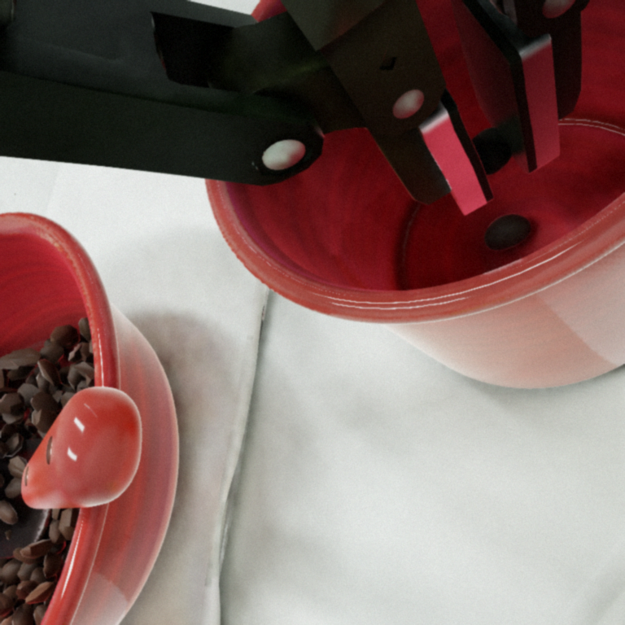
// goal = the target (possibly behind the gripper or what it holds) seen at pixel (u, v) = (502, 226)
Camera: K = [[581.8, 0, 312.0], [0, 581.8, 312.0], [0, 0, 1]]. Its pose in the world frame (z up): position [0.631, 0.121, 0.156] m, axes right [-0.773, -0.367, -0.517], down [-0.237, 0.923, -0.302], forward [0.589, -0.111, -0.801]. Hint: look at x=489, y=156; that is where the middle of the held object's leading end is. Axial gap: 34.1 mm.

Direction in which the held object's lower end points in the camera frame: [0.47, 0.24, 0.85]
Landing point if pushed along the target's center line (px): x=525, y=224
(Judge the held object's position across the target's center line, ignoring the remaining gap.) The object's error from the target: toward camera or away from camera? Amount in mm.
Toward camera, 2.7 mm.
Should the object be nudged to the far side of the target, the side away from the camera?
Yes
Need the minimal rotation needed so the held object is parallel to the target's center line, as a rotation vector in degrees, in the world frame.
[3, 4, 0]
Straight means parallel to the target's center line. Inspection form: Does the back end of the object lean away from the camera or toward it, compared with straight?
The back end leans 5° toward the camera.
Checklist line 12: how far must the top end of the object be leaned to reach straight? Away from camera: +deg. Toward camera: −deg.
5°
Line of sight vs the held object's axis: 31°
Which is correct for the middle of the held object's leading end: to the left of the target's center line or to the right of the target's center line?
Right
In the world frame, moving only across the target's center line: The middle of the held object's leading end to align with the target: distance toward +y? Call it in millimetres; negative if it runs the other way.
1.7
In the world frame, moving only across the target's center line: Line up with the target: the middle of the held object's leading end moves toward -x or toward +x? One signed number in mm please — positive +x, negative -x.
5.8
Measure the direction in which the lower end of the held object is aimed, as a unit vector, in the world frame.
[0.07, -0.05, -1.00]
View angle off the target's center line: 29°
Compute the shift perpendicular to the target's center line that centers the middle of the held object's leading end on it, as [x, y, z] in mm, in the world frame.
[5.8, 1.7, 0.0]
